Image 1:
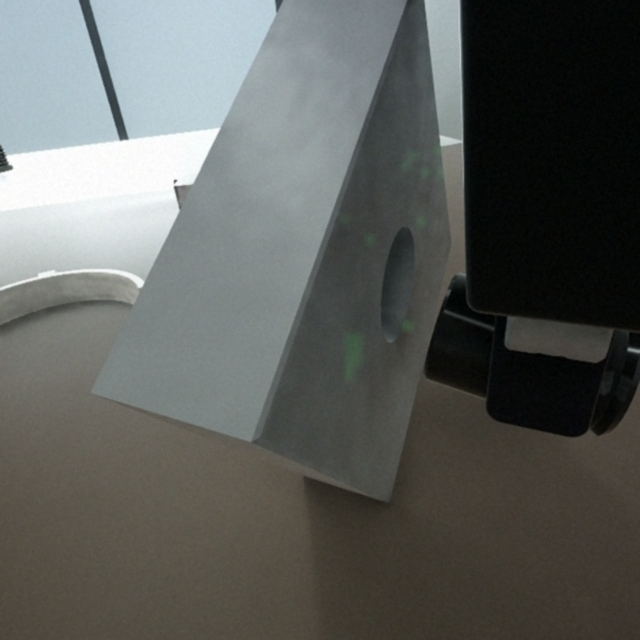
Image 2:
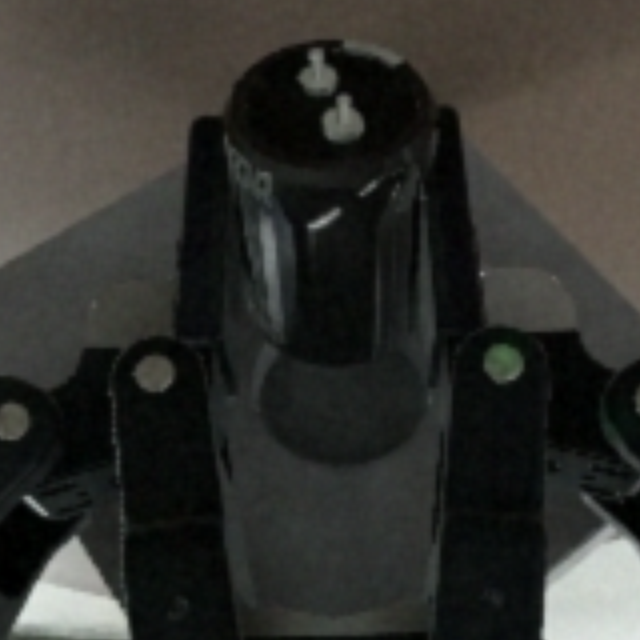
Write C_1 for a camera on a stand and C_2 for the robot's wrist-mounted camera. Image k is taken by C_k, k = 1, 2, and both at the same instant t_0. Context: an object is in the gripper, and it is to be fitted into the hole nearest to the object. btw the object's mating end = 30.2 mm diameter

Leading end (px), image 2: (336, 297)
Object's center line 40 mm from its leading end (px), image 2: (331, 121)
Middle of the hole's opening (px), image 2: (341, 382)

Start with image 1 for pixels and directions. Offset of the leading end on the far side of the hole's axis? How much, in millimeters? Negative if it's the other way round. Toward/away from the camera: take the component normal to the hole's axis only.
5.8

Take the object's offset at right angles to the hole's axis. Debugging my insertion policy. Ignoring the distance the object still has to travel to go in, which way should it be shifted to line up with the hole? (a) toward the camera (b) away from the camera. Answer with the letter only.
a
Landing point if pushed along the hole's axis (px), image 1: (399, 319)
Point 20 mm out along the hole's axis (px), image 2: (338, 331)

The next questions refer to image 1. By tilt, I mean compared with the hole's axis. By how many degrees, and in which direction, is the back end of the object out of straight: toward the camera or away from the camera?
4°, away from the camera

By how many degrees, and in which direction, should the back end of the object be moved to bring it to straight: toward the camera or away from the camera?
4°, toward the camera

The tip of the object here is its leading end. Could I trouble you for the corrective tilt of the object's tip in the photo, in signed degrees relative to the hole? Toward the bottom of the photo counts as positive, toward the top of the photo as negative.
+8°

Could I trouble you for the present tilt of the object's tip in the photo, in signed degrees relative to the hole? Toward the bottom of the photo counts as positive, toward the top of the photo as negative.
-8°
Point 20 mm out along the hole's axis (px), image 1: (476, 294)
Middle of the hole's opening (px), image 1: (399, 285)
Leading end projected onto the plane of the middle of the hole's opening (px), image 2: (338, 327)
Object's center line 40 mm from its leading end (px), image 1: (601, 373)
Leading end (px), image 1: (439, 325)
